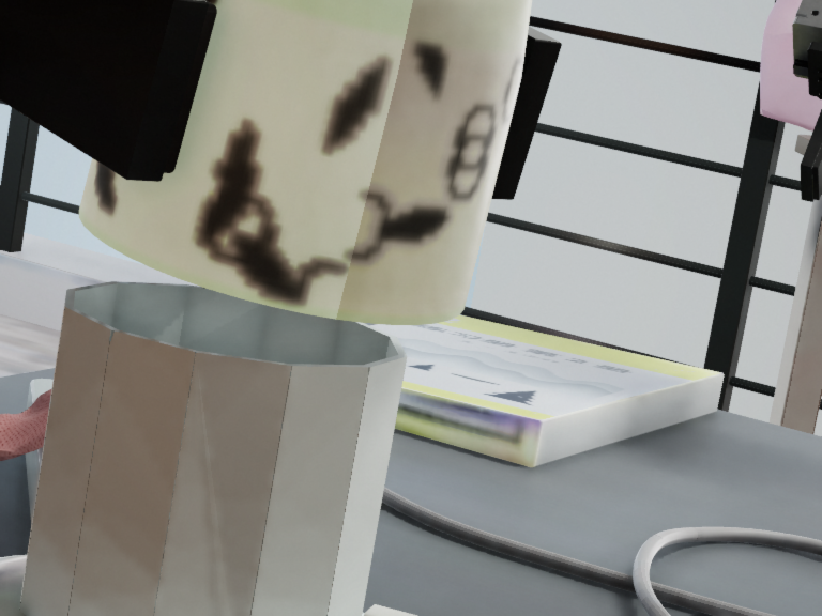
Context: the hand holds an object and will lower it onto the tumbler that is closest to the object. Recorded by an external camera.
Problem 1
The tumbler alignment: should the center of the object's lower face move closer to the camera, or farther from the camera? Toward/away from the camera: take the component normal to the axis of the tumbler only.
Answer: Farther
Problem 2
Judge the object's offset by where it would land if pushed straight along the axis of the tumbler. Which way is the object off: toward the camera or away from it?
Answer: Toward the camera, 3 mm.
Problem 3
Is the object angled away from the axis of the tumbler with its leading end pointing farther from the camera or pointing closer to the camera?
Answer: Farther
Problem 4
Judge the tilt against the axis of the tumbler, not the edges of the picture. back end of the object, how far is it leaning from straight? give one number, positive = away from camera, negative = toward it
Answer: -4°
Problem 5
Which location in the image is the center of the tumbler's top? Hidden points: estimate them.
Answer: [235, 322]
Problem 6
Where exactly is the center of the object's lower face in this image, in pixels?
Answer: [273, 256]
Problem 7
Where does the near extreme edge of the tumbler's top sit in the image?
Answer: [229, 357]
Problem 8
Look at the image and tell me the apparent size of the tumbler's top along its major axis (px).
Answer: 345
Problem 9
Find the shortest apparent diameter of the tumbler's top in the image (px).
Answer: 66
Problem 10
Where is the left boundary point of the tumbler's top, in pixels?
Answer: [63, 294]
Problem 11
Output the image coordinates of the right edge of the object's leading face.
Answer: [464, 303]
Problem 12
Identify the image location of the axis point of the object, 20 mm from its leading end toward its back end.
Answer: [302, 140]
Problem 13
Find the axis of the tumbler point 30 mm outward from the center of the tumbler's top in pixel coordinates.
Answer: [264, 146]
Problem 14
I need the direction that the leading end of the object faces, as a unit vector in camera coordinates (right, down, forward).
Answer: [-0.25, 0.94, 0.24]
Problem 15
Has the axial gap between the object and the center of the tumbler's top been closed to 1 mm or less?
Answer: No
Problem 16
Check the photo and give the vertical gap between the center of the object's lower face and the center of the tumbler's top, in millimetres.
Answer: 13
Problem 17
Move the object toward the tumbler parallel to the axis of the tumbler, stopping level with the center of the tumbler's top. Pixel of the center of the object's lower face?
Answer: [261, 330]
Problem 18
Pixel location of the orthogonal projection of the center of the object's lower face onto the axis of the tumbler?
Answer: [247, 249]
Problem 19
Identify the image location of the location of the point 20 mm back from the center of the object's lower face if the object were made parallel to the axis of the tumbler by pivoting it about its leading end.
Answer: [292, 137]
